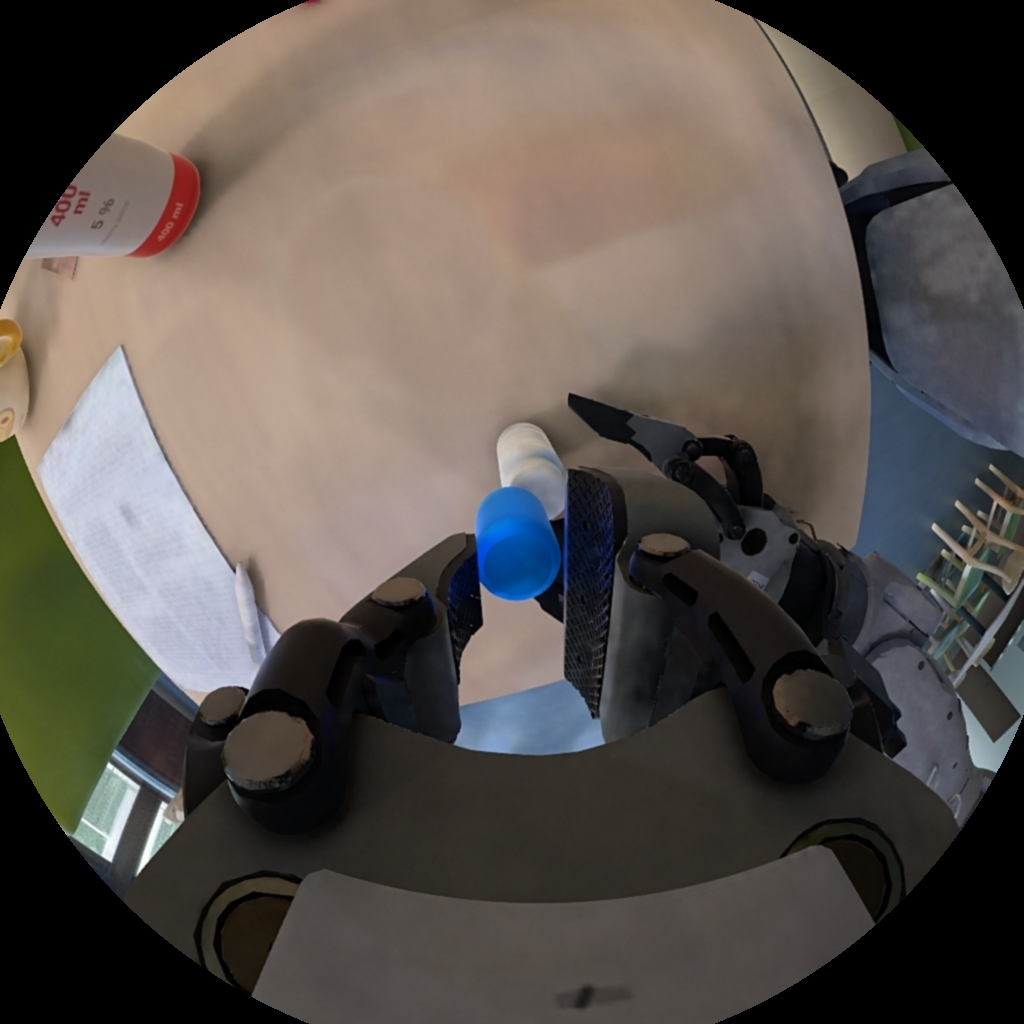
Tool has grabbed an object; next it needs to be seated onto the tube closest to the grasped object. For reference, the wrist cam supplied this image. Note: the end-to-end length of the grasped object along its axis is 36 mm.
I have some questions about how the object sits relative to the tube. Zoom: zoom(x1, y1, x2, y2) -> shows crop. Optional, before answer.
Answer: zoom(390, 440, 600, 650)
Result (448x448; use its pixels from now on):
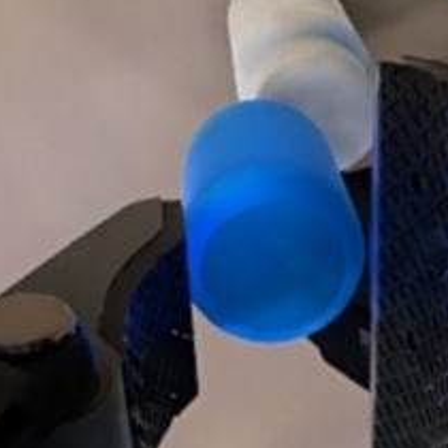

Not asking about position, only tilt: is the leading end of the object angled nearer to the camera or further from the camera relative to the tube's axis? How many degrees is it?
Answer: further, 8.4 degrees

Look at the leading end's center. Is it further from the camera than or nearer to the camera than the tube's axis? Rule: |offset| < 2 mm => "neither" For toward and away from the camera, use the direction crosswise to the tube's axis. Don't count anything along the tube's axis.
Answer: further

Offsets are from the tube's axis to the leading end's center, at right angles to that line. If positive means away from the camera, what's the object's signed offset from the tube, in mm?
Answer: +4 mm

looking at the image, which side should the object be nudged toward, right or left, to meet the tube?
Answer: right

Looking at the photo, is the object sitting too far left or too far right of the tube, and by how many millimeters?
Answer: Too far left, 12 mm
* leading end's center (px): [258, 170]
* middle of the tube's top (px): [319, 122]
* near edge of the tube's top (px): [306, 63]
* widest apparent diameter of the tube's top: 130 px
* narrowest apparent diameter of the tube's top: 116 px
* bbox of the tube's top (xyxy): [255, 61, 382, 179]
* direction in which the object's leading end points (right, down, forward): [-0.05, -0.32, 0.95]

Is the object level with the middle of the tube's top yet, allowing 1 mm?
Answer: no
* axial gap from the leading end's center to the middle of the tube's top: 5 mm
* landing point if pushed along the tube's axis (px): [256, 156]
